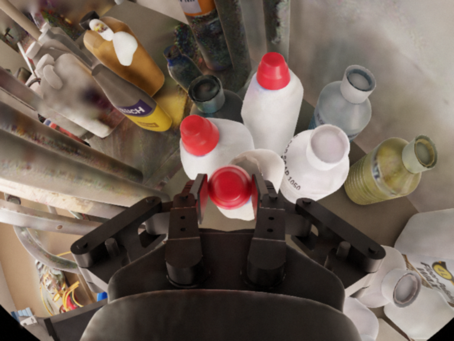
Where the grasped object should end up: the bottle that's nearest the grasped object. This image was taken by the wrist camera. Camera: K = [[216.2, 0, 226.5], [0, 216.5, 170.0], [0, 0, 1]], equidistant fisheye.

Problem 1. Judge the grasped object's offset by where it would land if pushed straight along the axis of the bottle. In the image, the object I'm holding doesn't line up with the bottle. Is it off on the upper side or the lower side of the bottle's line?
lower

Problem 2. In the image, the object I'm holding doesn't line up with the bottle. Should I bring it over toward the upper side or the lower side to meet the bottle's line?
upper

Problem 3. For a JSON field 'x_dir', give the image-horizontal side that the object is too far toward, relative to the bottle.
left

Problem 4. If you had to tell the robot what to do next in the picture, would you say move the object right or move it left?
I'd say move it right.

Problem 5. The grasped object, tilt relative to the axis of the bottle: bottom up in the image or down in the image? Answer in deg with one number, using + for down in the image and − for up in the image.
-9

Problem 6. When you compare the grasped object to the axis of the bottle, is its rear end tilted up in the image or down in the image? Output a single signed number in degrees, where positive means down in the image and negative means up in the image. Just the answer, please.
9

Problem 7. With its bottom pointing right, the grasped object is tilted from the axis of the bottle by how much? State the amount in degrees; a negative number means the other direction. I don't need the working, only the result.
-8

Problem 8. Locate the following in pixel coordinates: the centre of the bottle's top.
(244, 171)

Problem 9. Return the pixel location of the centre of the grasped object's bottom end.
(229, 187)

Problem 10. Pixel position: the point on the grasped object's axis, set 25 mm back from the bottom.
(228, 186)

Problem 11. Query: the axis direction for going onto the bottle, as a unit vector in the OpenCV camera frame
[0.19, 0.23, 0.95]

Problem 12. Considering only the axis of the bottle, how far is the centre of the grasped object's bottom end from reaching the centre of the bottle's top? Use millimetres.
Unclear from nearly end-on: about 0 to 17 mm. A side view would help.

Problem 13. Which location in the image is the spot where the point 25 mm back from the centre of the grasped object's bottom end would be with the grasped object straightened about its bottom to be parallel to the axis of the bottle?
(223, 181)

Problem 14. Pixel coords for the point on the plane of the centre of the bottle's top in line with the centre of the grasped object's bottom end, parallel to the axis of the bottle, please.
(230, 187)
